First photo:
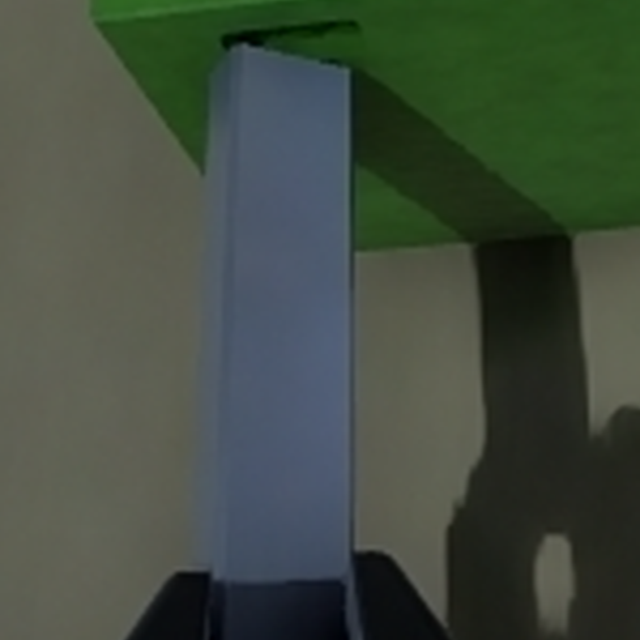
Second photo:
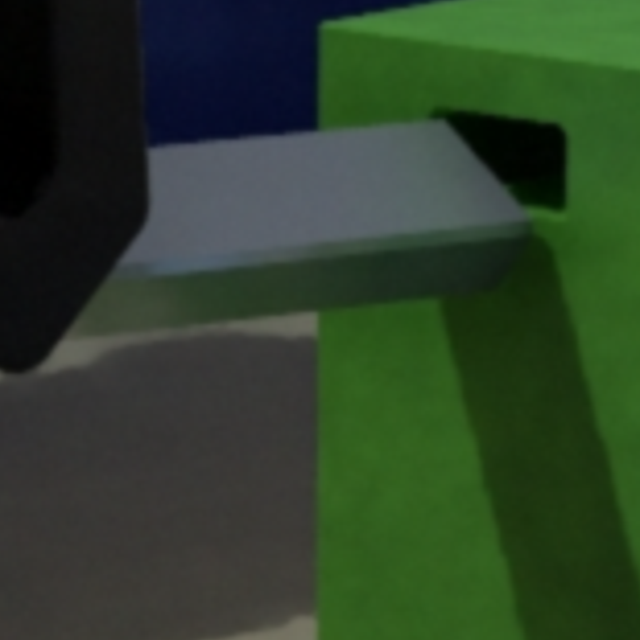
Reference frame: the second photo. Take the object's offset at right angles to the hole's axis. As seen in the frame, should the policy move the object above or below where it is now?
Above
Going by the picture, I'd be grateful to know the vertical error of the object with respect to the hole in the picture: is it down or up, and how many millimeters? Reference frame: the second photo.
Down, 2.2 mm
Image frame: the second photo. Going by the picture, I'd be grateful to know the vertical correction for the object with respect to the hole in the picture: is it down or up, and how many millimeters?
Up, 2.2 mm
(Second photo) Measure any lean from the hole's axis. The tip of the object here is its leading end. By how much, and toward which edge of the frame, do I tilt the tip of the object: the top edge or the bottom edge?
3.5° toward the top edge
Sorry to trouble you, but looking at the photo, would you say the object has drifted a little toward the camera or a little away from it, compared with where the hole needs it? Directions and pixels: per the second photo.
away
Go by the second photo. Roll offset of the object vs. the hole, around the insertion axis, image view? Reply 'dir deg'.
cw 36.1
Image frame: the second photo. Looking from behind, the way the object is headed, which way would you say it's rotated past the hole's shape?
Clockwise.
